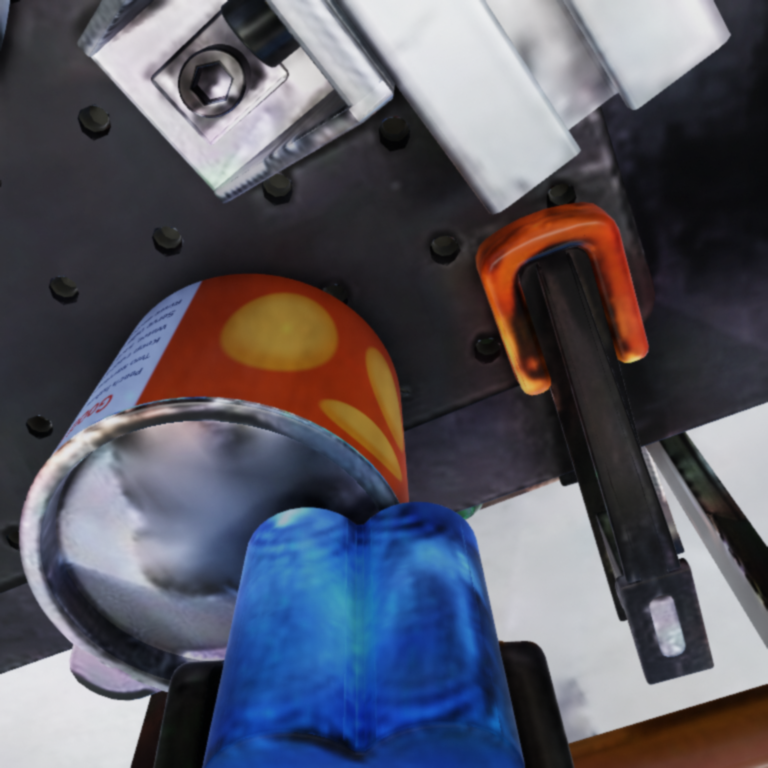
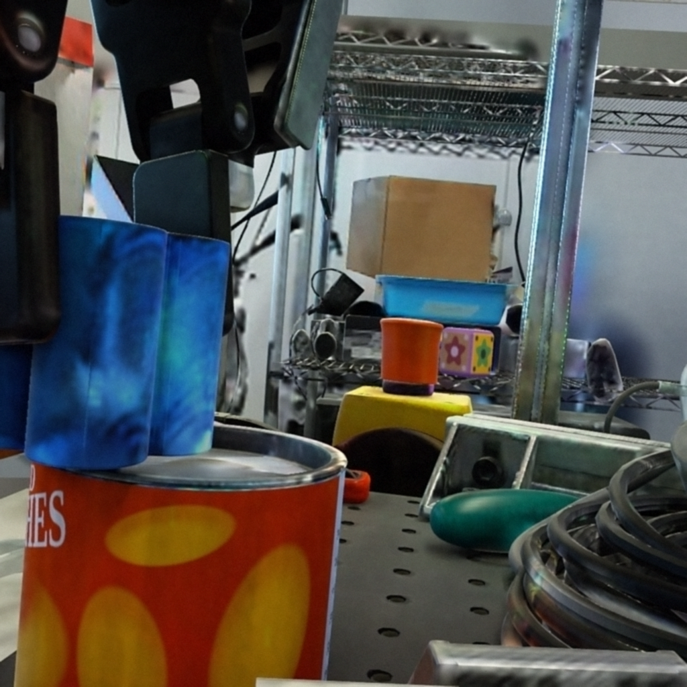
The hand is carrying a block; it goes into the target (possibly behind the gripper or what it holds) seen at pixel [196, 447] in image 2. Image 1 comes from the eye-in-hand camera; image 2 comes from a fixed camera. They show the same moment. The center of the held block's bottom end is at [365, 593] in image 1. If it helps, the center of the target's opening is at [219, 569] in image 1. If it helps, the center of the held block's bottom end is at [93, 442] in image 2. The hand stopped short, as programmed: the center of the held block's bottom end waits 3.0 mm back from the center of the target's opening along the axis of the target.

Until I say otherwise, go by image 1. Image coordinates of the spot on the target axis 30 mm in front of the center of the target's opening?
[183, 730]
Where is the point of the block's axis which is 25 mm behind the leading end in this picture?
[366, 724]
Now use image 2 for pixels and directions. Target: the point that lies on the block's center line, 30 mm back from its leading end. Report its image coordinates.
[106, 282]
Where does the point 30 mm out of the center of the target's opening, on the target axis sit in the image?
[206, 306]
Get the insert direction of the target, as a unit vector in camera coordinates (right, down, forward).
[-0.08, 1.00, 0.04]
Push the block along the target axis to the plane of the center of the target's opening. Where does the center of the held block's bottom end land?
[92, 458]
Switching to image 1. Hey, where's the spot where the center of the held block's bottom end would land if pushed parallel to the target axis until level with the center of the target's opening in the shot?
[365, 580]
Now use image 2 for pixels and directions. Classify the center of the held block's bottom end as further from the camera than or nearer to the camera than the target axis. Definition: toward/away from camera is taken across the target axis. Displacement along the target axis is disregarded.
nearer
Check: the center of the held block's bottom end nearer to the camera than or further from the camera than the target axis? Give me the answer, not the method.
nearer
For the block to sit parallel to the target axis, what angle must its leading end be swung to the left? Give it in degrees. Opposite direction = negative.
-1
